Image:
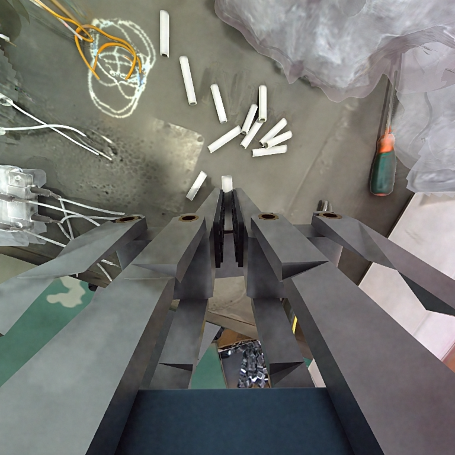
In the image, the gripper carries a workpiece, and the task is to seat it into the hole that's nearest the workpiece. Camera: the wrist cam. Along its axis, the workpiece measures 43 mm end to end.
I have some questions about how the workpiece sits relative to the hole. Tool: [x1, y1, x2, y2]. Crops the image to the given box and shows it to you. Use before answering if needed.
[180, 160, 280, 260]
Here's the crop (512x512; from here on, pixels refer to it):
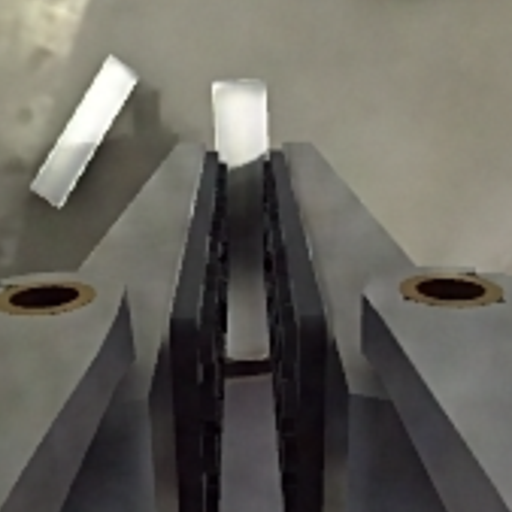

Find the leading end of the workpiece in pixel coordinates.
(248, 353)

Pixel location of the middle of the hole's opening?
(246, 368)

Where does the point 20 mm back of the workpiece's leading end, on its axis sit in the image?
(244, 232)

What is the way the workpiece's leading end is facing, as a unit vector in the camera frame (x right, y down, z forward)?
[0.04, 0.94, 0.34]

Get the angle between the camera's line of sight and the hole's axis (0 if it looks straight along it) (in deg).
77

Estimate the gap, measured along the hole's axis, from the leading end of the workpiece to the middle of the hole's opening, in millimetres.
3.4

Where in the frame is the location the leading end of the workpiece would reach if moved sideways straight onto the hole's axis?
(245, 348)

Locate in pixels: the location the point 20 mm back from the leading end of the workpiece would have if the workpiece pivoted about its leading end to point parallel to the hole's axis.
(237, 230)

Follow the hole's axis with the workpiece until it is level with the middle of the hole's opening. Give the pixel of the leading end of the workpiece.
(250, 373)

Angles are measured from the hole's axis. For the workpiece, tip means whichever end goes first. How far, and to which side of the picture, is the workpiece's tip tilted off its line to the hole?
3° to the left

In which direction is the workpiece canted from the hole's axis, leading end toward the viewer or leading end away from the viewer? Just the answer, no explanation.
Away

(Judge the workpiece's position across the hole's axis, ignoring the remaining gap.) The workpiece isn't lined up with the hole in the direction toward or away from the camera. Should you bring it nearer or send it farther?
Farther
